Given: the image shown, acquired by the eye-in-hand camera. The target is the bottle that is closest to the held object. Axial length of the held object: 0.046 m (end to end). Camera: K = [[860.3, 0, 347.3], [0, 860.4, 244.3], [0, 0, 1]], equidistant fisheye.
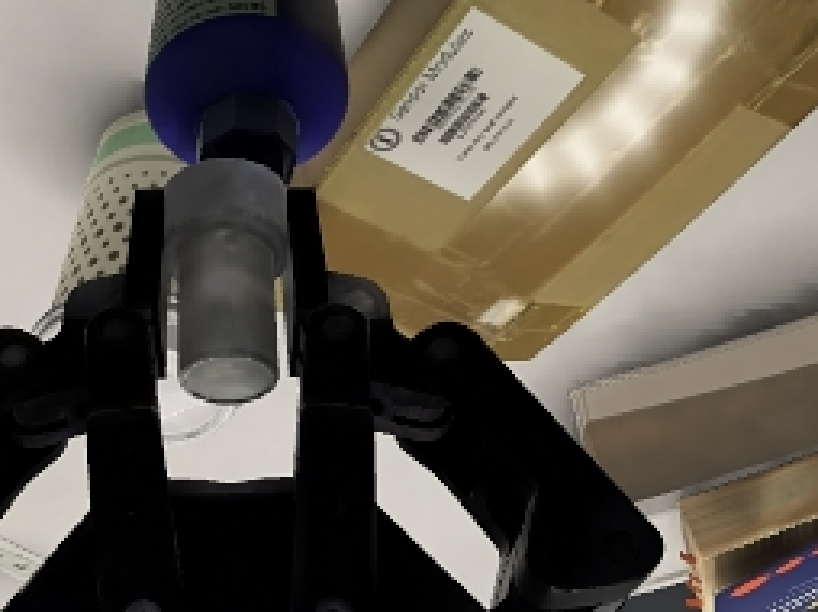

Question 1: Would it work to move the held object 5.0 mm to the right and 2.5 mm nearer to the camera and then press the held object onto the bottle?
Yes. It's already straight, so go ahead.
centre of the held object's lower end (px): (225, 203)
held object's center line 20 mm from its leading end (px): (226, 274)
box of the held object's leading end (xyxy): [159, 156, 289, 246]
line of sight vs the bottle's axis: 44°
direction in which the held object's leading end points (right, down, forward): [-0.10, -0.76, 0.64]
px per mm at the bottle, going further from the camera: 3.2
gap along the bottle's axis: 9.5 mm
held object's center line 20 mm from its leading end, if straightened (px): (225, 274)
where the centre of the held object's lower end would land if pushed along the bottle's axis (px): (225, 173)
